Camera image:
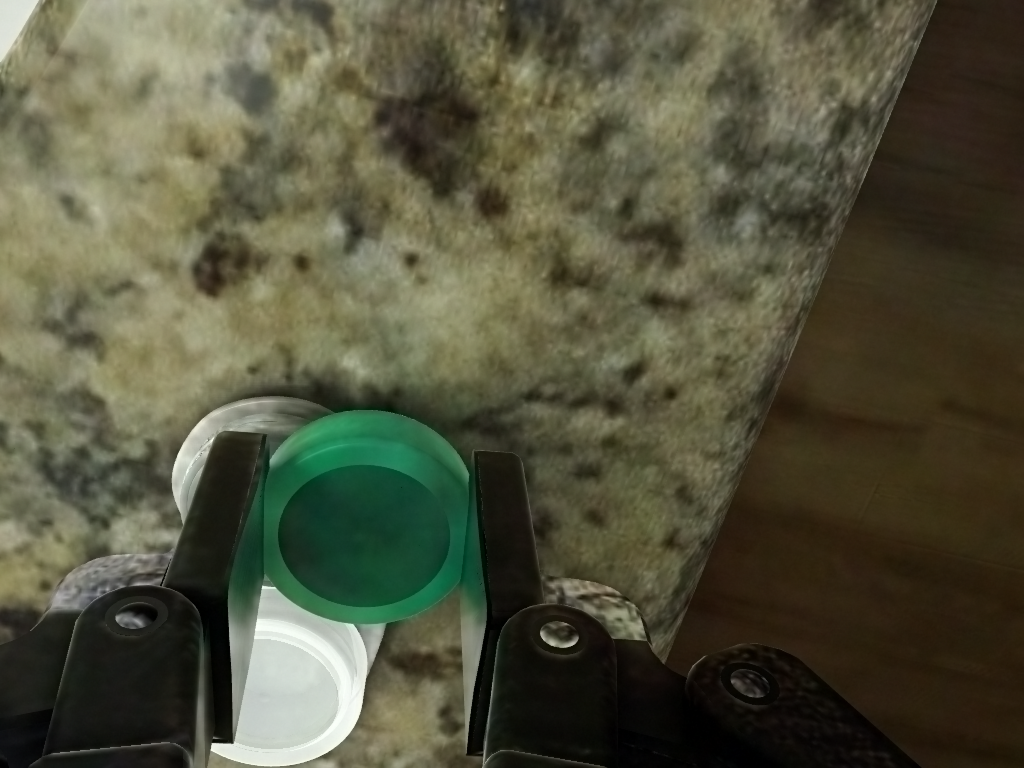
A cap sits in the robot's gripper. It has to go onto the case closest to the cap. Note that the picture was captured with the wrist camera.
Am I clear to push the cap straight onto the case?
No. Tilt the cap's back end 3° to the left, pivoting on its leading end. Move the cap 13 mm to the left and 7 mm away from the viewer. Then guide it straight on.
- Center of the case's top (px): (271, 514)
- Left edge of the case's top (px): (179, 493)
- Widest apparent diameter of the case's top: 185 px
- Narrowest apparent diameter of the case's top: 151 px
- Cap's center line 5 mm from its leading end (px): (366, 521)
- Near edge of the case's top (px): (289, 437)
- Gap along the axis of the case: 2 mm
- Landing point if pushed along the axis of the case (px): (369, 496)
